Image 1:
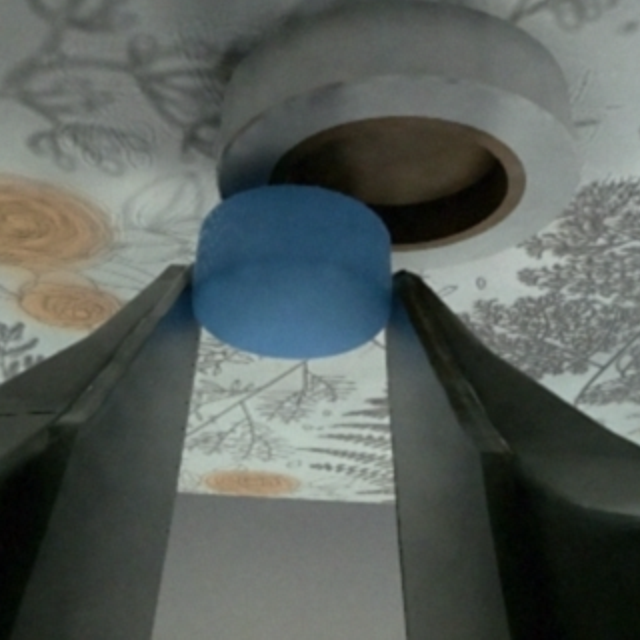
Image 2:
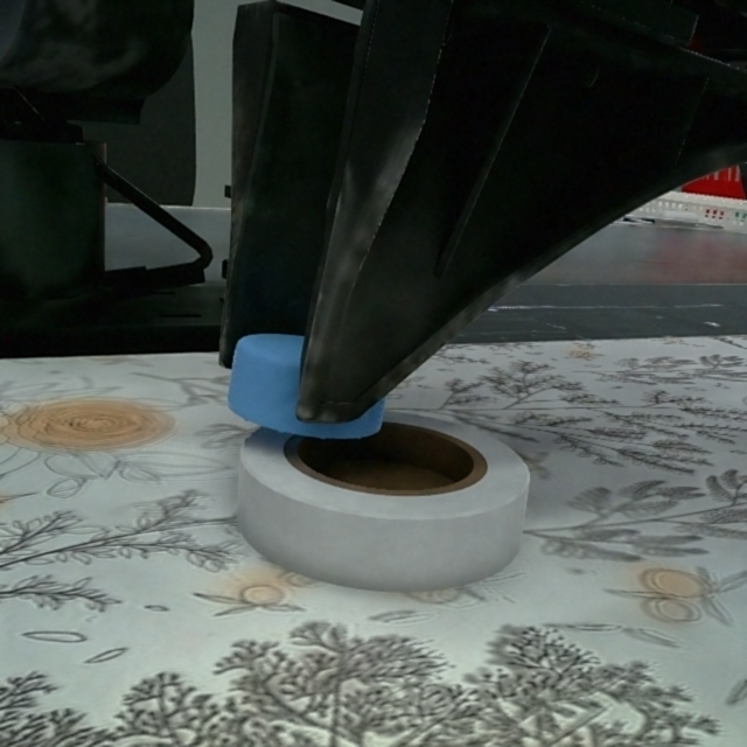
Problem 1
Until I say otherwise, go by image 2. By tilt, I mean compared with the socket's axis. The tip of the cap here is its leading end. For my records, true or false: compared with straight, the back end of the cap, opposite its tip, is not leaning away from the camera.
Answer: False

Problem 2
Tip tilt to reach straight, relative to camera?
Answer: 4° away from the camera.

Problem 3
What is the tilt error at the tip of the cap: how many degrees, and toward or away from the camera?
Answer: 4° toward the camera

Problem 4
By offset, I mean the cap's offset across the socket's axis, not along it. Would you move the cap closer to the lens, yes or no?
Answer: Yes

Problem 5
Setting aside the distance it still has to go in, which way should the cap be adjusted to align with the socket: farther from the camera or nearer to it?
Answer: Nearer

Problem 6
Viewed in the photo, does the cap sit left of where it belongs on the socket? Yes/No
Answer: Yes

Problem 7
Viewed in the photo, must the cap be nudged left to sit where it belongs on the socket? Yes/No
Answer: No

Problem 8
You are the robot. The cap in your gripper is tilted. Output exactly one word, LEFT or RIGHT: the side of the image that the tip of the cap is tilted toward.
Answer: LEFT

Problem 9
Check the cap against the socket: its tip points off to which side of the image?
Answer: Left
